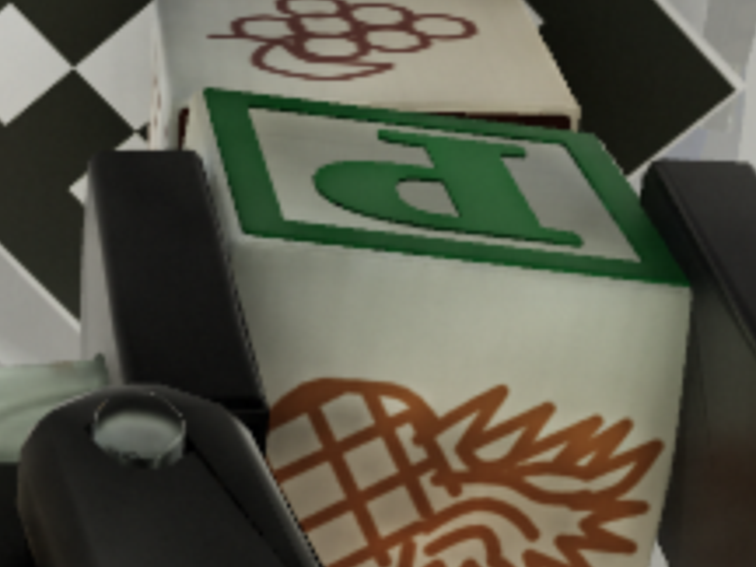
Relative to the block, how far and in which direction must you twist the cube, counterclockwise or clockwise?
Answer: Twist it 7° counterclockwise.

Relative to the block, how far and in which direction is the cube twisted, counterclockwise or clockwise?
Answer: It's twisted 7° clockwise.

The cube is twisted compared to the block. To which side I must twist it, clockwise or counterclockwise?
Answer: Counterclockwise

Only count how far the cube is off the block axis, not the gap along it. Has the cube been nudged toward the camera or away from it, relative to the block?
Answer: Toward it

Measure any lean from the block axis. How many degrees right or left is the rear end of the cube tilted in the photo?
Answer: 2° right.

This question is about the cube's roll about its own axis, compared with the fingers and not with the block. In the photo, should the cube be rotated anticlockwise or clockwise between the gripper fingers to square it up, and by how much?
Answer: It should be rotated 6° anticlockwise between the fingers.

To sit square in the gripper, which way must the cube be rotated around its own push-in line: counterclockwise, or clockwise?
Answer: It must be rotated counterclockwise, by 6 degrees.

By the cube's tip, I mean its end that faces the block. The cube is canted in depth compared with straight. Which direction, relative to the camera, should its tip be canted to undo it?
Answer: Toward the camera

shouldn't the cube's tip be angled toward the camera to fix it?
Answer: yes
